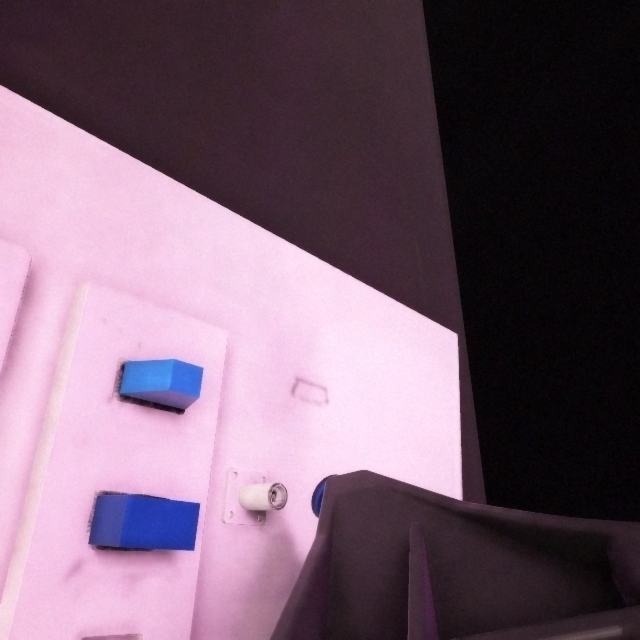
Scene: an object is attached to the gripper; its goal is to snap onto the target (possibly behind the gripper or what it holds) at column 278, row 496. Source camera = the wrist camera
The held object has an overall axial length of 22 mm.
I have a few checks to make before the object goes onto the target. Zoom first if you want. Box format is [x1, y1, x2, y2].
[240, 420, 380, 560]
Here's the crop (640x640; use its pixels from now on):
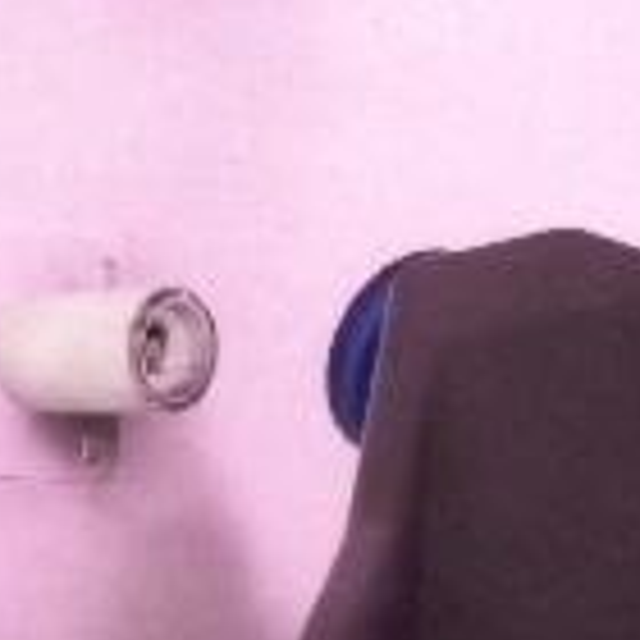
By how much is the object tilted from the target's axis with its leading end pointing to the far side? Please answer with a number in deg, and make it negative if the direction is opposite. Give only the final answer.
9
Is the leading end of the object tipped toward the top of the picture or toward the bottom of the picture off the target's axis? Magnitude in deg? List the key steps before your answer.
Leading end at (410, 350)
10 mm back along its center line: (506, 411)
If it were straight, that would be at (530, 348)
The difference has a component of 62.7 px toward the bottom of the picture
At about 17.24 px/mm, that's 62.7 / 17.24 = 3.6 mm
Its back end leans asin(3.6 / 10) = 21° that way, so its leading end points toward the top of the picture
Answer: Up, 21 deg
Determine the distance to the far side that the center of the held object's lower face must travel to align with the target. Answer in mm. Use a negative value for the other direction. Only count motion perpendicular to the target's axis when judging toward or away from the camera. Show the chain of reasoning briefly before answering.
Leading end at (410, 350), target at (177, 349)
Gap along the axis ≈ 21.7 mm
Pushed straight on, it lands at (179, 354)
Its miss has a component of 1.9 px to the far side
Scale that way ≈ 10.69 px/mm
Offset = 1.9 / 10.69 = 0.2 mm
Answer: -0.2
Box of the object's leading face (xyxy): [321, 245, 495, 455]
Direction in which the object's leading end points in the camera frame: [-0.57, -0.12, 0.81]
